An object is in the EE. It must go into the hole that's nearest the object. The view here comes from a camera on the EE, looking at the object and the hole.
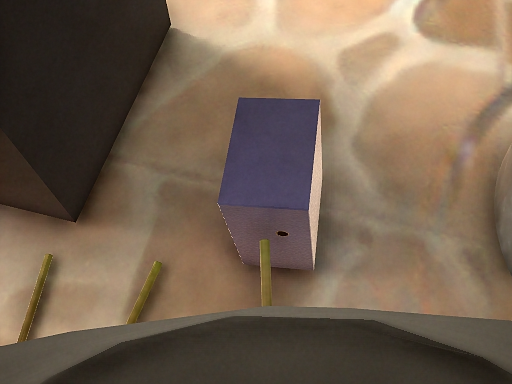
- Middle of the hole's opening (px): x=282, y=233
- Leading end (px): x=264, y=240
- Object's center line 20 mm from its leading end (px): x=265, y=291
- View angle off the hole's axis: 66°
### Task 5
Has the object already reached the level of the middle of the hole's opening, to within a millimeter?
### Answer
No
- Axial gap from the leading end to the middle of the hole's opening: 6.0 mm
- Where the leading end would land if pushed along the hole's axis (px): x=266, y=226
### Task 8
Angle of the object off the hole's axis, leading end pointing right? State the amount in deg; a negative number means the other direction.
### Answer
-9
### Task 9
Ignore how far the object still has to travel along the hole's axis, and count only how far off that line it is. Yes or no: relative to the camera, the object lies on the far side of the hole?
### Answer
No
